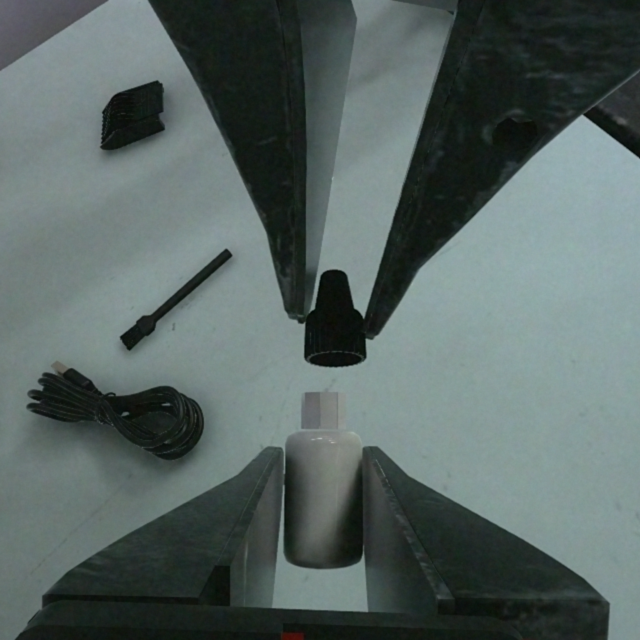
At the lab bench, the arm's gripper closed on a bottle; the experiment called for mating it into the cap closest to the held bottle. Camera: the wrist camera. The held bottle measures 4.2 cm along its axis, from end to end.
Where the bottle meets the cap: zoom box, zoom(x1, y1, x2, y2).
zoom(170, 290, 480, 600)
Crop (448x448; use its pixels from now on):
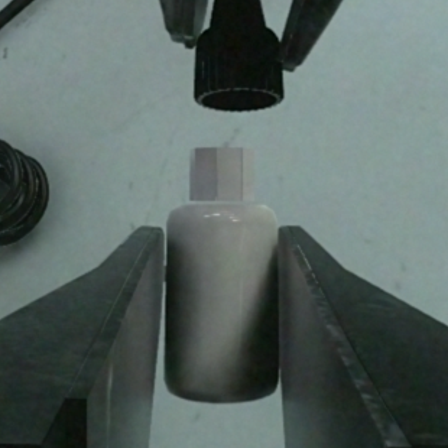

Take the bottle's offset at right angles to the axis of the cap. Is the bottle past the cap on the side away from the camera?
Yes

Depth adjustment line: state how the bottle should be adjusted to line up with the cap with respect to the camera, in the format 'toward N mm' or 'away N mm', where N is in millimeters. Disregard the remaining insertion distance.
toward 9.3 mm

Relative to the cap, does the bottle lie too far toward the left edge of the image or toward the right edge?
It lies too far toward the left edge.

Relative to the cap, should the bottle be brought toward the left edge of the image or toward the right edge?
It should be brought toward the right edge.

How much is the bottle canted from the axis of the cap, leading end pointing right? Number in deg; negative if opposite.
1

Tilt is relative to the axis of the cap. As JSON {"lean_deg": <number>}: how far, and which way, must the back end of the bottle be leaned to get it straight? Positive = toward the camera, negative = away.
{"lean_deg": 8}

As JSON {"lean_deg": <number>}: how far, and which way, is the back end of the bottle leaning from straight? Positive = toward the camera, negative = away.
{"lean_deg": -8}

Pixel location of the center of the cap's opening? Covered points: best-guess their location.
(239, 100)

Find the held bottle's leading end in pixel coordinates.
(222, 149)

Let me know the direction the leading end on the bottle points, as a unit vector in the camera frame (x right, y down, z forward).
[0.00, -0.98, 0.21]

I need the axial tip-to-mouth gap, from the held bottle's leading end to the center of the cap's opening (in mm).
6.5 mm

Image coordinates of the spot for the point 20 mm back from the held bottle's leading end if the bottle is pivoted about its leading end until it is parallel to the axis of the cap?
(223, 262)

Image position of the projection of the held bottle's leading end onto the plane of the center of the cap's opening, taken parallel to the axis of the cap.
(221, 115)

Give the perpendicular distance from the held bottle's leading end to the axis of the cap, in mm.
9.8 mm
